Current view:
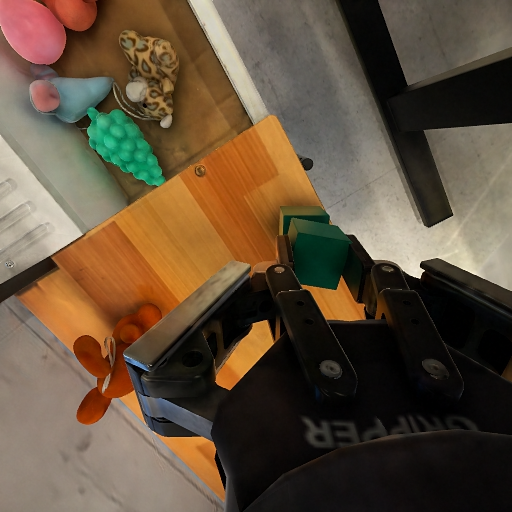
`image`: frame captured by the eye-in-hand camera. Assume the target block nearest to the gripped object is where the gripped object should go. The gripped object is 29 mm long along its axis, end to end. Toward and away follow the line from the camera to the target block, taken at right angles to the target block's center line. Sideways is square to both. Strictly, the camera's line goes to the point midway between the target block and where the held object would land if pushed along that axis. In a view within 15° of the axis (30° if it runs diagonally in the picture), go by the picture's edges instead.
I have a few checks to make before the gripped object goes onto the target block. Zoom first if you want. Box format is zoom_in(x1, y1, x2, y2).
zoom_in(260, 180, 360, 280)
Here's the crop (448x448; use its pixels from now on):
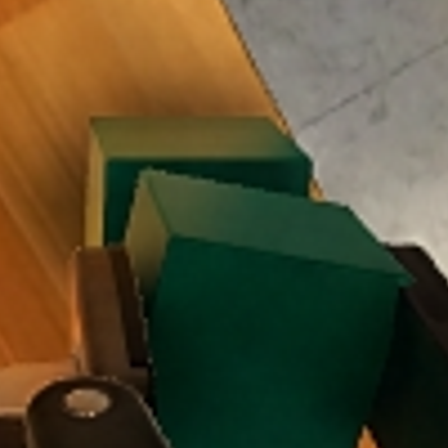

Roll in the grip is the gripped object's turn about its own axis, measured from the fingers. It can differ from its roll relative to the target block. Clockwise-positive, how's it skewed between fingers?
+11.9°

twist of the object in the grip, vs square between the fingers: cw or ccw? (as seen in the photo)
cw

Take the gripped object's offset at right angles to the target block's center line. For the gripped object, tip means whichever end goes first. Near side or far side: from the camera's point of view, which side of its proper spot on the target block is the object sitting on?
Far side

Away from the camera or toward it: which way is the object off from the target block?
away

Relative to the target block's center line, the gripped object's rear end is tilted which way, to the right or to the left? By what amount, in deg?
Left, 0.5°

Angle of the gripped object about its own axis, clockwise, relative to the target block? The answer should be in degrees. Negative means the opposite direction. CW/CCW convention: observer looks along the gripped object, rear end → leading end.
10.5
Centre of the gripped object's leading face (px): [218, 285]
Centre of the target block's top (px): [203, 260]
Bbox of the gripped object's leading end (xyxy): [94, 166, 349, 395]
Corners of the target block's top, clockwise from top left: [104, 158], [315, 157], [296, 355], [97, 356]
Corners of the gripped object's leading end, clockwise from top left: [140, 166], [349, 204], [291, 395], [94, 362]
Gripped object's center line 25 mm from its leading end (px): [254, 357]
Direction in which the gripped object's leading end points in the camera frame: [0.00, -0.39, 0.92]
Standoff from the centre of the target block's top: 7.1 mm
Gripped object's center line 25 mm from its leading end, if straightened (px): [254, 354]
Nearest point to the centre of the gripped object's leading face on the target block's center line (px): [211, 276]
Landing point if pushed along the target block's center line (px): [210, 269]
